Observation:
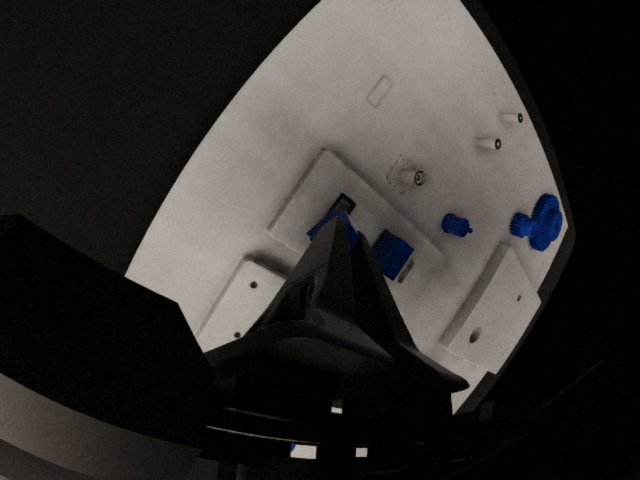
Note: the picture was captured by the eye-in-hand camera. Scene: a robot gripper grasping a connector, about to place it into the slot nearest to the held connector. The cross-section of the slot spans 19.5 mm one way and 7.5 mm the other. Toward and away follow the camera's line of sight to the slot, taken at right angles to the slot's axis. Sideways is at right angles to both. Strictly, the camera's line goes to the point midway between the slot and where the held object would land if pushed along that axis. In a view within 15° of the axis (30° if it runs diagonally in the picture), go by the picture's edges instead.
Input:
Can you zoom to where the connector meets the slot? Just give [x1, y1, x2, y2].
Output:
[270, 150, 380, 260]
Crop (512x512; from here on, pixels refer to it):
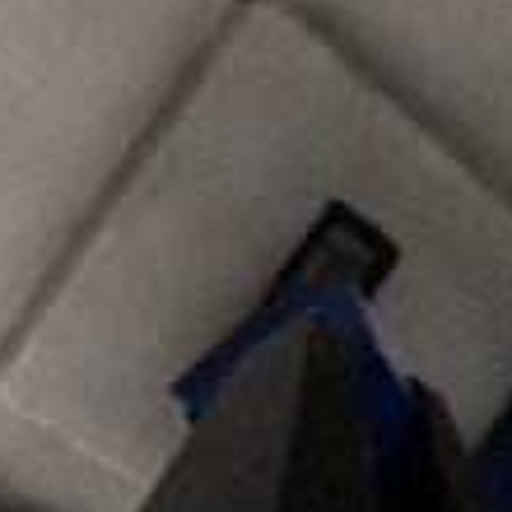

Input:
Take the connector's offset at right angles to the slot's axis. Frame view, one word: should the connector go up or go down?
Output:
up

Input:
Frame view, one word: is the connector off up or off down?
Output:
down

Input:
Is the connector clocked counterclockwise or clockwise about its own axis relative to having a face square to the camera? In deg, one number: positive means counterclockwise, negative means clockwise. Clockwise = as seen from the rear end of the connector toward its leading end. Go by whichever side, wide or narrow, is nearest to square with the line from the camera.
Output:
-21.1

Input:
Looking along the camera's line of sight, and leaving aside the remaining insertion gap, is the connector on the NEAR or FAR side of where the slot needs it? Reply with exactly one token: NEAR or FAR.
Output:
NEAR

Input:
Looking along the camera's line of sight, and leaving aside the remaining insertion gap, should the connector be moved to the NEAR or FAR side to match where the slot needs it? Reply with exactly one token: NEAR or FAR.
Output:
FAR

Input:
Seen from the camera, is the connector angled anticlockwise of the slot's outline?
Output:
No

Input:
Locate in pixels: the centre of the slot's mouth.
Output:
(308, 313)

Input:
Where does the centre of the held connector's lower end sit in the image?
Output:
(248, 354)

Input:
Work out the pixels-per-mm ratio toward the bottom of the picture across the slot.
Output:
9.1

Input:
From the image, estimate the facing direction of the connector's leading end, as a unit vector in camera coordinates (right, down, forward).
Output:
[-0.40, -0.27, 0.87]

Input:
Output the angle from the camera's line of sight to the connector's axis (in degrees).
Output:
28.3

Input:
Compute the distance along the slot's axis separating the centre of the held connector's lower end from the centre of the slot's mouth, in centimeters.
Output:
0.27

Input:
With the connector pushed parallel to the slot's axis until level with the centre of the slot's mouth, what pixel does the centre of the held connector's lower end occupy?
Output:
(237, 348)
